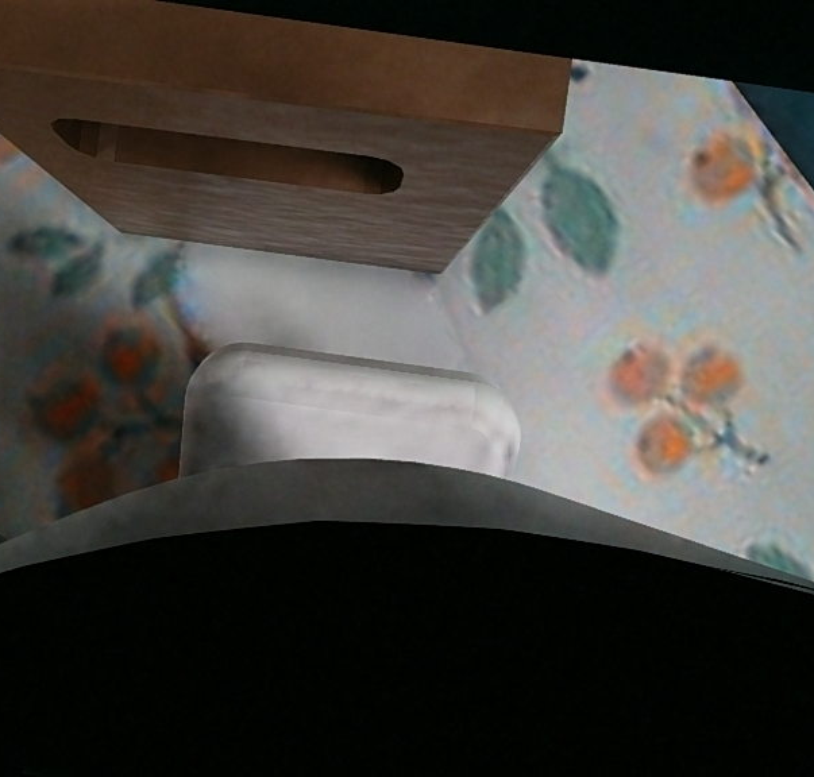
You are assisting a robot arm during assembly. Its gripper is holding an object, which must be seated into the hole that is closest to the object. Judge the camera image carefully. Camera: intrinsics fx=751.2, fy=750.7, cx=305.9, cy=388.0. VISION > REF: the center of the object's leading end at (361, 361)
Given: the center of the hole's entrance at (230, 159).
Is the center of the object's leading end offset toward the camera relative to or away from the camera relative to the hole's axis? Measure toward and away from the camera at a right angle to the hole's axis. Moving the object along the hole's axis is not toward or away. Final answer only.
Toward
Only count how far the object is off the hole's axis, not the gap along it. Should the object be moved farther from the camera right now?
Yes
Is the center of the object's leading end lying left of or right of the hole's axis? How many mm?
Right, 32 mm
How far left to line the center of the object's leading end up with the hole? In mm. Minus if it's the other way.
32
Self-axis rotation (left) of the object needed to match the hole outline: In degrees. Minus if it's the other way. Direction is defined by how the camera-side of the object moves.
0.4
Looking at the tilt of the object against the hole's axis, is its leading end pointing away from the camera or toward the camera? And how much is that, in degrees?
Toward, 17.9°
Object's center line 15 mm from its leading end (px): (350, 431)
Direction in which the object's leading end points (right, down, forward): [0.13, -0.95, -0.29]
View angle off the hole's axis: 73.1°
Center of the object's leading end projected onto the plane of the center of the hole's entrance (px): (387, 174)
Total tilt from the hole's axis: 17.9°
